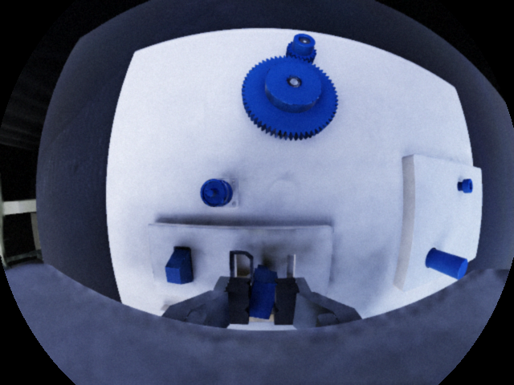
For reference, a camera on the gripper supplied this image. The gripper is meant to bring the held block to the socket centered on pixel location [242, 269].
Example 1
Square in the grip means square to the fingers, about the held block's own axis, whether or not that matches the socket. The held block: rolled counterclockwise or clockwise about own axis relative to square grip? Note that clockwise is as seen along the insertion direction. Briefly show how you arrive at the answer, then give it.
Across its leading end, its midline runs from [254, 277] to [268, 280]
Square in the fingers, that would run from [254, 278] to [268, 278]
So it's rolled about 11° clockwise
Final answer: Clockwise

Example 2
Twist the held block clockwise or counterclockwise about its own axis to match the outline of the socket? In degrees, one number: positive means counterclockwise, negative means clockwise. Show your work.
Across its leading end, its midline runs from [254, 277] to [268, 280]
Matched to the socket, that would run from [254, 278] to [268, 278]
So it's rolled about 11° clockwise
Final answer: 11

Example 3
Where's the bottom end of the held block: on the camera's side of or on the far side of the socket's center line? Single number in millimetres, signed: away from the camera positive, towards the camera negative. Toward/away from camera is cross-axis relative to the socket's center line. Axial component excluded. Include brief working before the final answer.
Leading end at [261, 278], socket at [242, 269]
Gap along the axis ≈ 2.0 mm
Pushed straight in, it lands at [261, 277]
Its miss has a component of 6.1 px away from the camera
Scale that way ≈ 1.49 px/mm
Offset = 6.1 / 1.49 = 4.1 mm
Final answer: 4.1

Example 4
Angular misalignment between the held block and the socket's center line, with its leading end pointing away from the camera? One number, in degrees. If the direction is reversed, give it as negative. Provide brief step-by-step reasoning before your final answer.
If it were straight, the held block would be seen about 27° from end-on
It's seen about 25° from end-on
Its rear end leans 27 - 25 = 2° towards the camera, so its leading end points away from the camera
Final answer: 2

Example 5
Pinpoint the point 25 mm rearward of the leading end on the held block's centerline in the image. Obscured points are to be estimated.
[261, 300]

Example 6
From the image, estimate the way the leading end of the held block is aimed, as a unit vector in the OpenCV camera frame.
[0.03, 0.03, 1.00]
